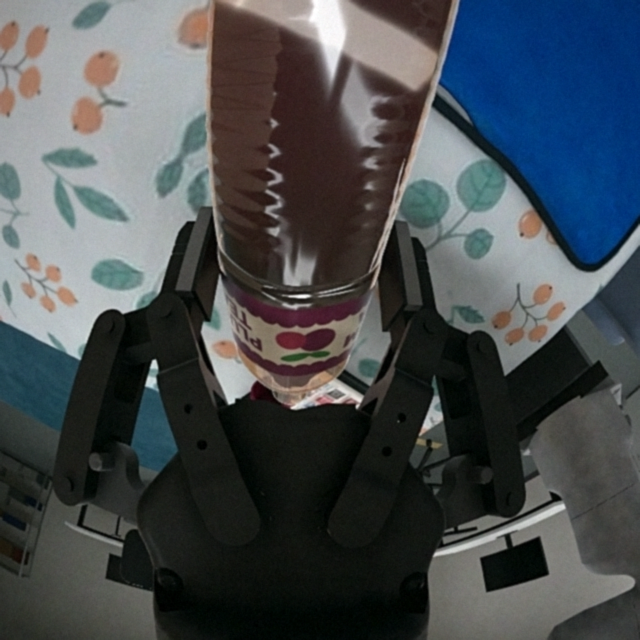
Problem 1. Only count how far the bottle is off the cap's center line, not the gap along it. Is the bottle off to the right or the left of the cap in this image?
The right
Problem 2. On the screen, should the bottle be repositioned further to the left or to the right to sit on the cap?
It should be repositioned further to the left.
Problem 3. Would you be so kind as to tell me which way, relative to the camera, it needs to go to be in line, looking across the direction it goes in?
Away from the camera
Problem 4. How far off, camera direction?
4.0 mm too close to the camera.
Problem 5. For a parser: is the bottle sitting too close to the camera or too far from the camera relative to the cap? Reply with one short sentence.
It is too close to the camera.
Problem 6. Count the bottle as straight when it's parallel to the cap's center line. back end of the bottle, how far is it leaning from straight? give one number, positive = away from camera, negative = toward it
-12.0°
